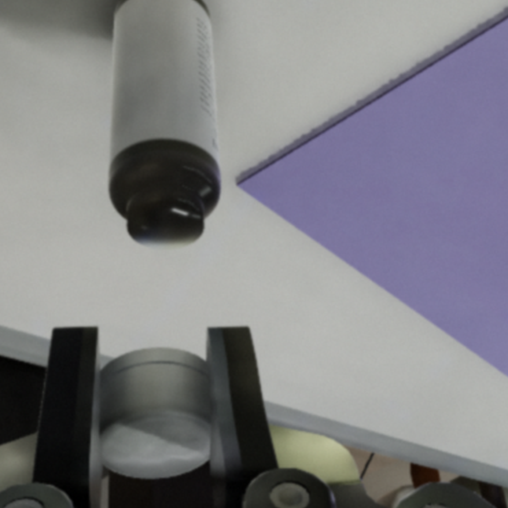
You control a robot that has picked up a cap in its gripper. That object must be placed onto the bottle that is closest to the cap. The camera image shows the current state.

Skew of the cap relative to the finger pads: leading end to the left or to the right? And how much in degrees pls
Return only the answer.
Right, 0.2°

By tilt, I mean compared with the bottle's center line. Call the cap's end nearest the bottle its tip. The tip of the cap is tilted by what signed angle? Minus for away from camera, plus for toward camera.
-9.9°

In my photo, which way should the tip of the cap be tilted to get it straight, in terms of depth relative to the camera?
Toward the camera

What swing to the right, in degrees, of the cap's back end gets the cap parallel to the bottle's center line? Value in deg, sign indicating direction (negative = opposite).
-0.9

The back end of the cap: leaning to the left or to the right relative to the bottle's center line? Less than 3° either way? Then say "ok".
ok

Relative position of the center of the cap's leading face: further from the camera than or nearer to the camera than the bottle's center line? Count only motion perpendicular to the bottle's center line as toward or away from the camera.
Nearer

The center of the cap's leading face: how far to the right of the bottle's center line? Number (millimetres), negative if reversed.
-2.1

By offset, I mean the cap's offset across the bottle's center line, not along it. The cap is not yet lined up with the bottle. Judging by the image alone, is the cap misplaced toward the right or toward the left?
Toward the left

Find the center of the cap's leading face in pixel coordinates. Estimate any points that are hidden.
(156, 383)

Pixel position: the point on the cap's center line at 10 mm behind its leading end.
(157, 430)

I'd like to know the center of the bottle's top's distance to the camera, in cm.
17.9 cm

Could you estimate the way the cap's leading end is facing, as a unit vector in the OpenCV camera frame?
[-0.16, -0.70, 0.69]

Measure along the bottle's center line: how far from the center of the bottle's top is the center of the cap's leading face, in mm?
38.1 mm

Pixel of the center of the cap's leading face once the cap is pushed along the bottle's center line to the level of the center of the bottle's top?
(155, 216)

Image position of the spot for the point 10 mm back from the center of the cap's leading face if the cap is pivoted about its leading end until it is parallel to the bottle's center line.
(156, 435)
